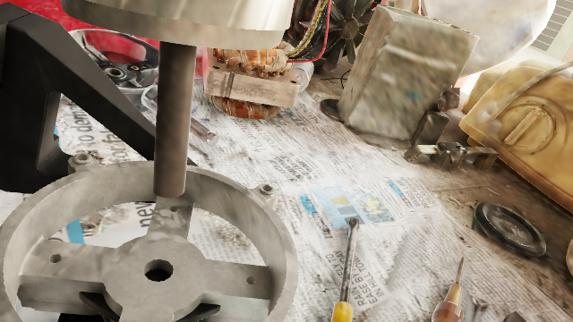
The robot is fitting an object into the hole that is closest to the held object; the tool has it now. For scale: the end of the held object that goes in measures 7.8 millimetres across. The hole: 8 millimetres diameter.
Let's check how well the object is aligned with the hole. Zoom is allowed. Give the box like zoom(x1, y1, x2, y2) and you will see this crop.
zoom(20, 20, 300, 300)
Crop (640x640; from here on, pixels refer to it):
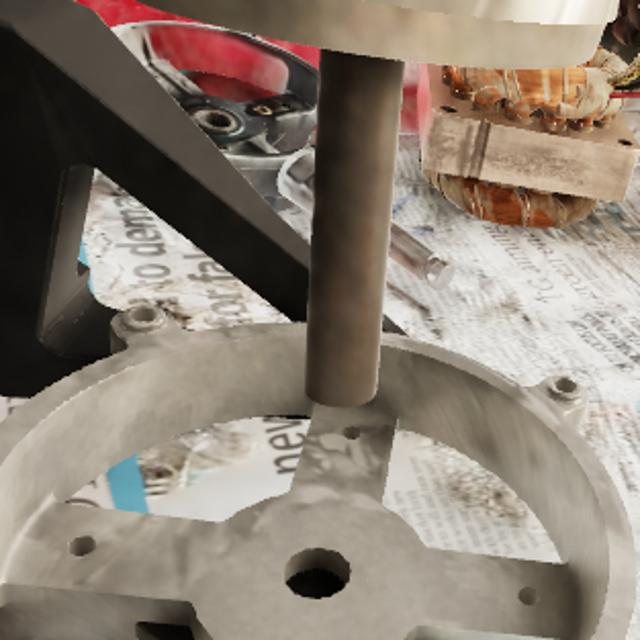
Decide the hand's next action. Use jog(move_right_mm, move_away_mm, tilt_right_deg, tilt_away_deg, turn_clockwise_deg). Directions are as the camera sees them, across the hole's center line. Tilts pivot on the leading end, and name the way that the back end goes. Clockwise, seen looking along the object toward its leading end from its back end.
jog(0.4, 0.0, 4, -7, 0)
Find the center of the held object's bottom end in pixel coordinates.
(340, 389)
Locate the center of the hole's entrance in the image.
(317, 572)
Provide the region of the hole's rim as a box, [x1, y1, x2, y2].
[284, 548, 349, 597]
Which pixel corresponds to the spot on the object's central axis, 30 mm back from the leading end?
(358, 125)
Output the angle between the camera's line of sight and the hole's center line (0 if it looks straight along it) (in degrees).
40°
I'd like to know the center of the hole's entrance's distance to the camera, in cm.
12.4 cm
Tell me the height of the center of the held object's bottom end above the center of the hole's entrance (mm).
30.5 mm
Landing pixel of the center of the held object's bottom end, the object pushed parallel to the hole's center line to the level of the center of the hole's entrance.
(314, 572)
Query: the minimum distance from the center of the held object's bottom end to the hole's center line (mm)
0.4 mm
